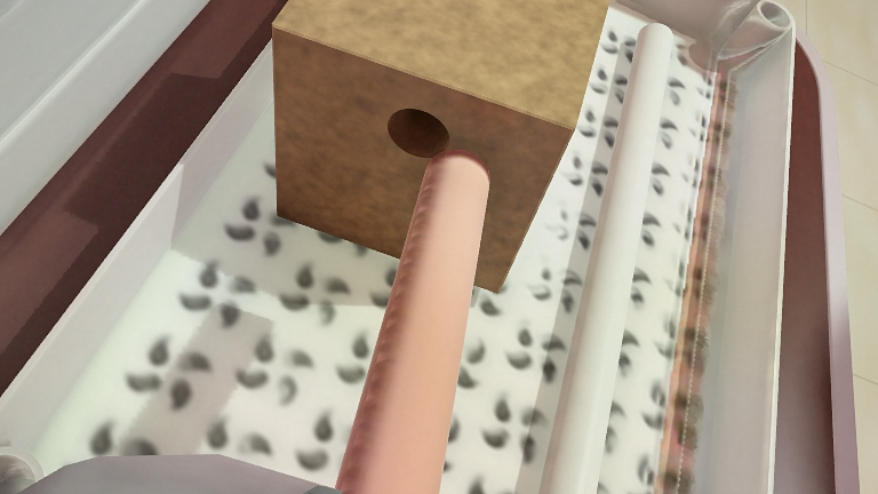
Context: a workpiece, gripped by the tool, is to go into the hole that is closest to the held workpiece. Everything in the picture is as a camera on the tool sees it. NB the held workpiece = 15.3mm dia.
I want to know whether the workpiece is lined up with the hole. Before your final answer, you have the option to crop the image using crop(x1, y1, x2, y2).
crop(270, 40, 630, 400)
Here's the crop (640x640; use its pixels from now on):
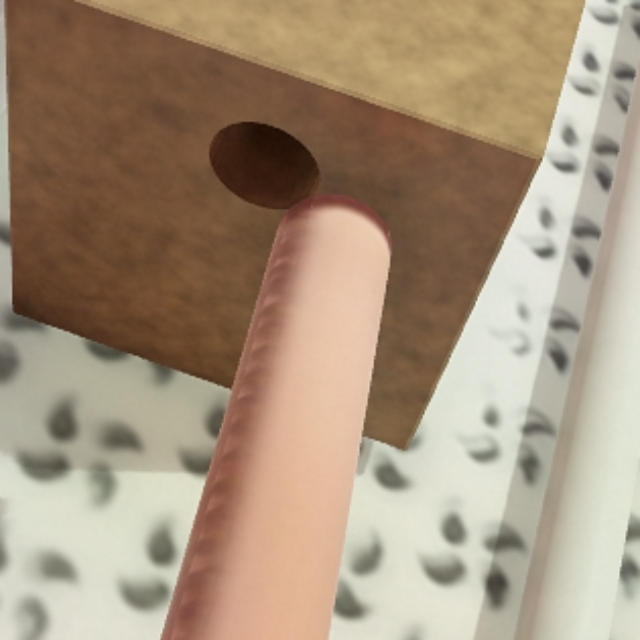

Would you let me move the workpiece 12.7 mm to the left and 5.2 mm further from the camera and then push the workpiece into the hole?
No. Swing the workpiece's rear end 4° to the left and 15° further from the camera, pivoting on its leading end. Then make that move, and guide it straight in.
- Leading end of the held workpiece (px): (333, 243)
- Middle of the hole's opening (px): (264, 167)
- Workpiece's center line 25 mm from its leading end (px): (306, 363)
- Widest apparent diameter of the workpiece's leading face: 116 px
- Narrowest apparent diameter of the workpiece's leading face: 95 px
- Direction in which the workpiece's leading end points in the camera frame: [0.15, -0.64, 0.76]
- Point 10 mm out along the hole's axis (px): (241, 217)
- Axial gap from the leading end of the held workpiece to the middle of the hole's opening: 12.5 mm
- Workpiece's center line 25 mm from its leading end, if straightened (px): (277, 390)
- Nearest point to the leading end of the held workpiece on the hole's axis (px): (236, 230)
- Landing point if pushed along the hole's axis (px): (358, 179)
